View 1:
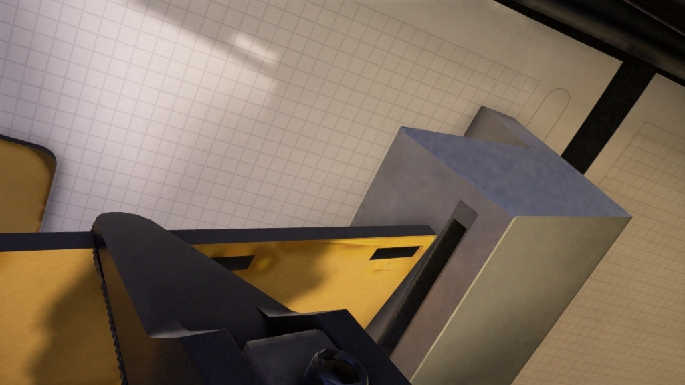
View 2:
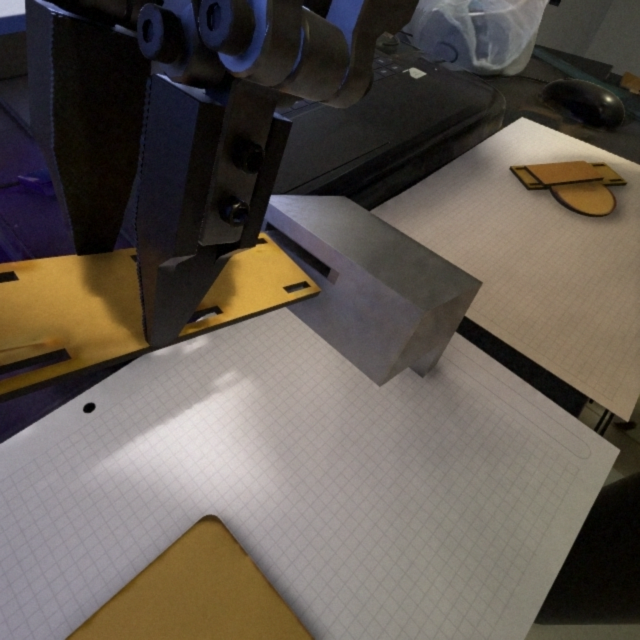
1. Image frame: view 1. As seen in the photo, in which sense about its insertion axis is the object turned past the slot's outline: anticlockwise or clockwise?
clockwise
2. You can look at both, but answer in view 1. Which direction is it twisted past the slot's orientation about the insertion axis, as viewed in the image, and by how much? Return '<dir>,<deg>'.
clockwise,8.9
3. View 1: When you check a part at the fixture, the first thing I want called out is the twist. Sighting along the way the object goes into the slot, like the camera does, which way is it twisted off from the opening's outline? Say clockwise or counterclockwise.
clockwise
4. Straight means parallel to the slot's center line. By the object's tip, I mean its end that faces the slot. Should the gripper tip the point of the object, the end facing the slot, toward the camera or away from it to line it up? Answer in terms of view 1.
Away from it
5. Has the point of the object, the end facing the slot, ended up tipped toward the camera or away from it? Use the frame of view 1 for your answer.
Toward the camera
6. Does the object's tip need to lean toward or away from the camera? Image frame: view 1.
It needs to lean away from the camera.
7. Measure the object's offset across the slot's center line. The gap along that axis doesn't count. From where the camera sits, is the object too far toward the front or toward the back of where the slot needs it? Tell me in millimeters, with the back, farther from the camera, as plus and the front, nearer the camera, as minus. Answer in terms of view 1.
+5.0 mm
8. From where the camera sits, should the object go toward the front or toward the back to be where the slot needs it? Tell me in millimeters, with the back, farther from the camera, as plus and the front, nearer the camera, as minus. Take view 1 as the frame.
-5.0 mm
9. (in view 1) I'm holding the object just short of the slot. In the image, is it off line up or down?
up
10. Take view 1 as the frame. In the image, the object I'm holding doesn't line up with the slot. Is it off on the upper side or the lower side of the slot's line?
upper
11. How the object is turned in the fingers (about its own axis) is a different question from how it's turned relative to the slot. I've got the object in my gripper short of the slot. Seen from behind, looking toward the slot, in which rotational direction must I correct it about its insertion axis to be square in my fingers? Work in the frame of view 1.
Counter-clockwise
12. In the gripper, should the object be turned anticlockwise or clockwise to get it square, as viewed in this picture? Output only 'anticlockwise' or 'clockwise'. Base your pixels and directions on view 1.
anticlockwise
